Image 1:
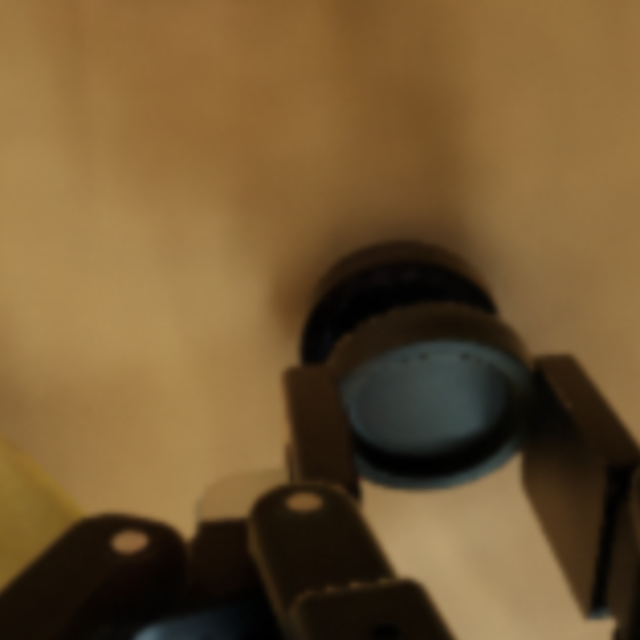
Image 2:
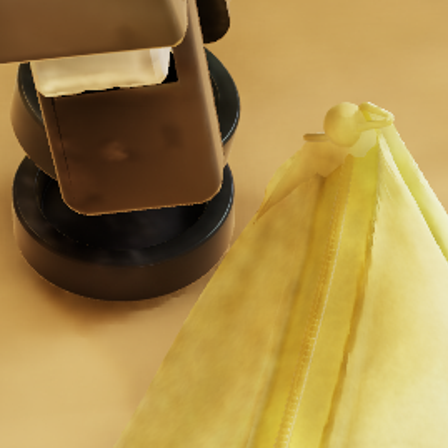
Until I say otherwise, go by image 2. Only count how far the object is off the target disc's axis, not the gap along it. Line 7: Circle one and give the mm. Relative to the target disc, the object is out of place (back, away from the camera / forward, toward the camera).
Back, away from the camera, 3 mm

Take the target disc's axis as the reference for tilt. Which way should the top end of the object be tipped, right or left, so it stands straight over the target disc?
It should be tipped left.

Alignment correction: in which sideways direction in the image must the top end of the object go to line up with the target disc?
Left
